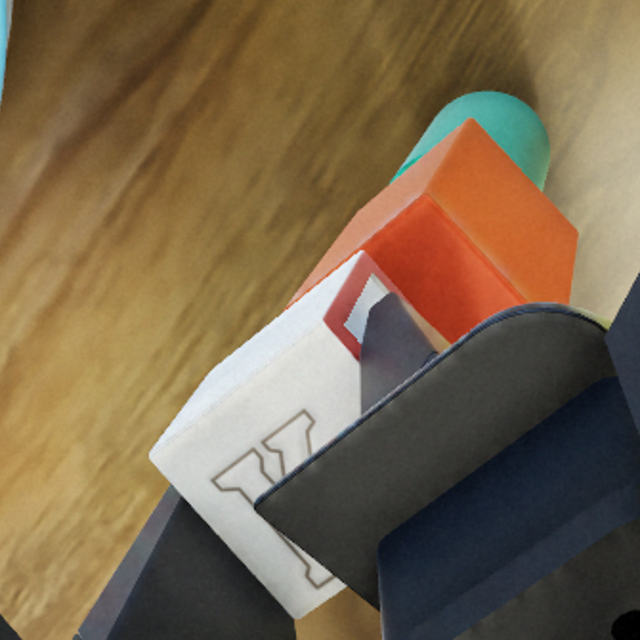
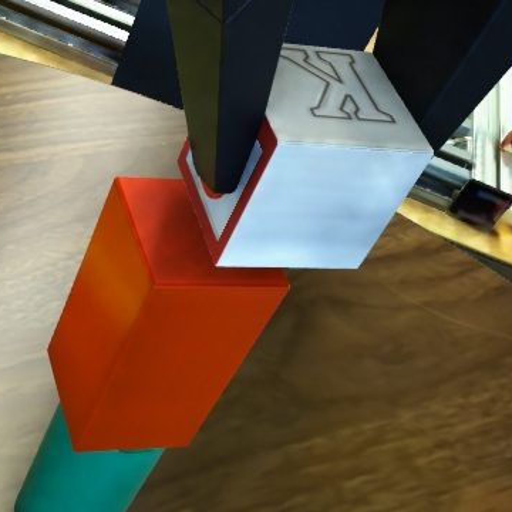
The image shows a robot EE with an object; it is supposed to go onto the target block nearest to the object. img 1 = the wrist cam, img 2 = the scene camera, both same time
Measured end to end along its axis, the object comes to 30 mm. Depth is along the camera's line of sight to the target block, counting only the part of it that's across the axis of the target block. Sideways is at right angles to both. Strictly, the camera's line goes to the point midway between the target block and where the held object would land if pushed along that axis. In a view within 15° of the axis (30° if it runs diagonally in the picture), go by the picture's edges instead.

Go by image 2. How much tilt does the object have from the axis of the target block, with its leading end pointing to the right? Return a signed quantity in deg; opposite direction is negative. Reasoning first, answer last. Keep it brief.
Leading end at (264, 214)
30 mm back along its center line: (329, 93)
If it were straight, that would be at (333, 96)
The difference has a component of 4.3 px to the left
At about 5.85 px/mm, that's 4.3 / 5.85 = 0.7 mm
Its tail end leans asin(0.7 / 30) = 1° that way, so its leading end points to the right
Answer: 1
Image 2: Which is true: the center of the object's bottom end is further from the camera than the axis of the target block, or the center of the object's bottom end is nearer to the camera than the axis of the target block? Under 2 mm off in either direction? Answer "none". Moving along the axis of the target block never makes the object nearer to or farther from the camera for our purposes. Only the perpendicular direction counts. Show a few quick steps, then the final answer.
Image 2: leading end at (264, 214), target block at (202, 229)
Image 1: leading end at (350, 385), target block at (417, 331)
Let g be the gap along the axis, d the offset away from image 2's camera, and s the offset to the right in image 2
s ≈ 9.2 mm
In image 2 it looks 7.9 mm out along the axis: 0.75 g + 0.66 d - 0.02 s = 7.9
In image 1 it looks 11.0 mm out along the axis: 0.36 g + 0.83 d + 0.43 s = 11.0
Solving: g = 5.4 mm, d = 6.2 mm
Answer: Further
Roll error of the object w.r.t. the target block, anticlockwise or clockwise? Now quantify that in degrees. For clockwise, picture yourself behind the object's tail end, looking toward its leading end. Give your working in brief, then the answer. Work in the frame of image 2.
Across its leading end, its midline runs from (194, 212) to (331, 217)
Matched to the target block, that would run from (194, 213) to (330, 215)
So it's rolled about 1° clockwise
Answer: Clockwise, 1°
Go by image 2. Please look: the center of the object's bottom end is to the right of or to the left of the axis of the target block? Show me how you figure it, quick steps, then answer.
Leading end at (264, 214), target block at (202, 229)
Gap along the axis ≈ 5.3 mm
Pushed straight on, it lands at (253, 233)
Its miss has a component of 47.0 px to the right
Scale that way ≈ 5.09 px/mm
Offset = 47.0 / 5.09 = 9.2 mm
Answer: Right
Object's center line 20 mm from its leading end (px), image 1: (322, 443)
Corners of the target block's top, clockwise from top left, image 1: (276, 316), (425, 189), (566, 347), (410, 464)
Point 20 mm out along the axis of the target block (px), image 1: (393, 381)
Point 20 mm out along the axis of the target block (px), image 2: (240, 154)
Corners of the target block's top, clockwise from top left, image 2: (114, 172), (245, 178), (293, 287), (152, 287)
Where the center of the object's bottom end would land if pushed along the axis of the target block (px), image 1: (357, 372)
